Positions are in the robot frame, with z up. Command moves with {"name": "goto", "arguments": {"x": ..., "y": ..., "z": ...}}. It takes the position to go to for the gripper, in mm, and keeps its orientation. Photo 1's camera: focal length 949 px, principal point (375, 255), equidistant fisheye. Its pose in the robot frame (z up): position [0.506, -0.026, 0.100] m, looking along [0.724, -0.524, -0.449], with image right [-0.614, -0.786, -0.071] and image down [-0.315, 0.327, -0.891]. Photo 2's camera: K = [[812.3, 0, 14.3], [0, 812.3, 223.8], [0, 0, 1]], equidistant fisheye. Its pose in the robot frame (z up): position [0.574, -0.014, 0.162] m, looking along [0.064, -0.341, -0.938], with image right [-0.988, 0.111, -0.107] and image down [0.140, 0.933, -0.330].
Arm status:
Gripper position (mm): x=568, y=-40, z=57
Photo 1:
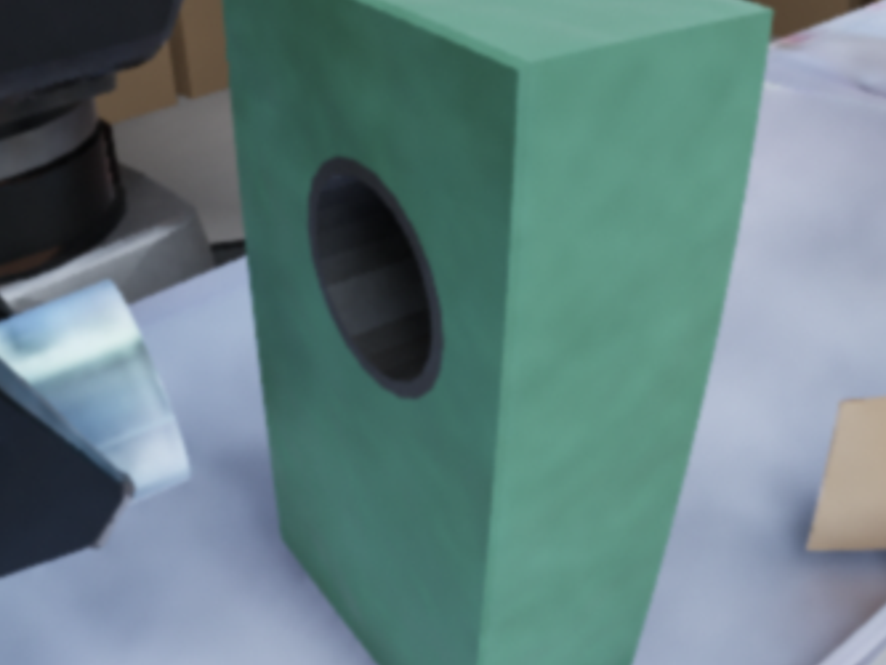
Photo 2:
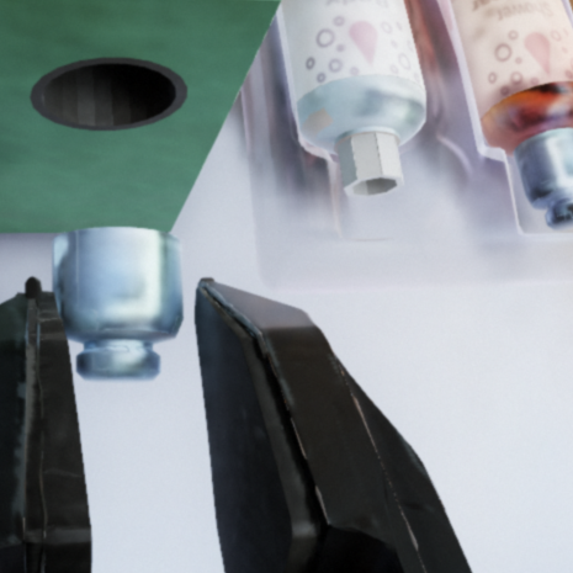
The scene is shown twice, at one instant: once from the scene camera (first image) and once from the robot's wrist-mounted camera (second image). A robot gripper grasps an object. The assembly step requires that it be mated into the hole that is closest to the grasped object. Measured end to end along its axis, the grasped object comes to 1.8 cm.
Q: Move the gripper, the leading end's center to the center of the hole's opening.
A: {"name": "goto", "arguments": {"x": 566, "y": -61, "z": 59}}

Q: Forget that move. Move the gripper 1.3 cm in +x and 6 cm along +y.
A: {"name": "goto", "arguments": {"x": 581, "y": 20, "z": 57}}
